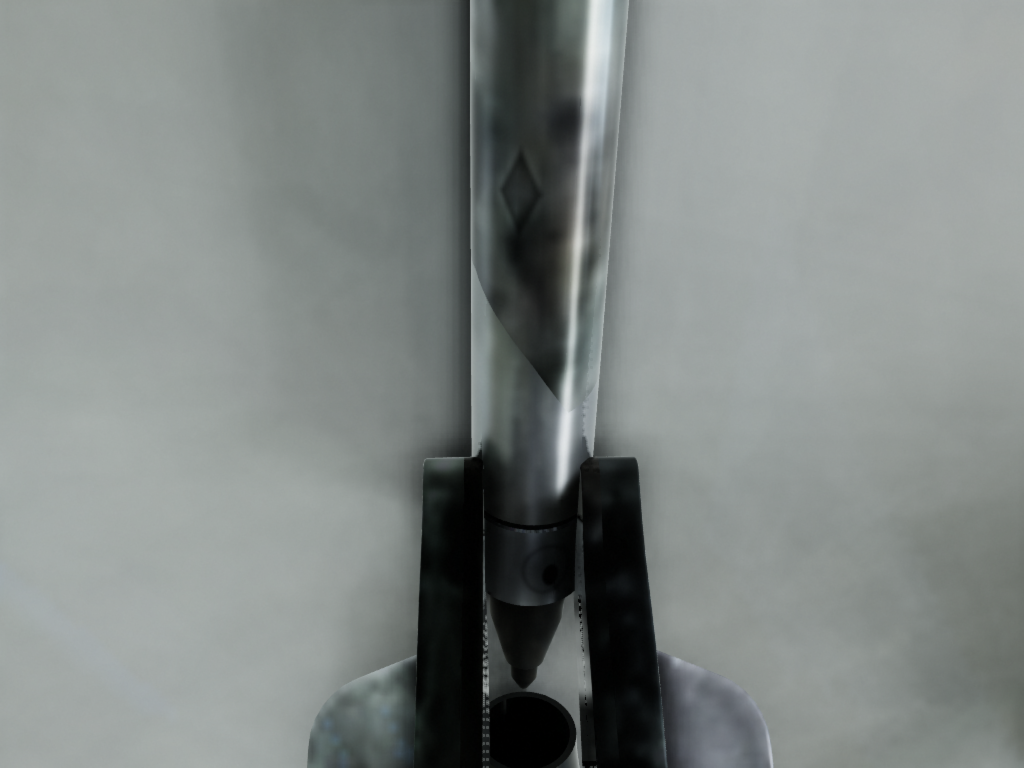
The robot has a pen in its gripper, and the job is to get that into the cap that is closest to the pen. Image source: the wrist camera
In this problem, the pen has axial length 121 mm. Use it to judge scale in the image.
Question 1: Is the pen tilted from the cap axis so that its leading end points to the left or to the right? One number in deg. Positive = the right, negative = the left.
-1
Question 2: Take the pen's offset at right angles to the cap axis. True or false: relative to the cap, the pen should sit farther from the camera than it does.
False
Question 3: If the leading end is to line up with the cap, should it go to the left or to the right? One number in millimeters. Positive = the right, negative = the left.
+0.3
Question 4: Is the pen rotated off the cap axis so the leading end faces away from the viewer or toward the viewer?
away
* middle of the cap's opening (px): (524, 731)
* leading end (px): (523, 685)
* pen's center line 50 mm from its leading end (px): (534, 402)
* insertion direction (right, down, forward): [0.00, 0.88, 0.48]
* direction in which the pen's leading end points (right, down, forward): [-0.02, 0.86, 0.50]
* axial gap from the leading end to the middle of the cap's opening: 7.0 mm
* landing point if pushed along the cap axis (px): (523, 718)
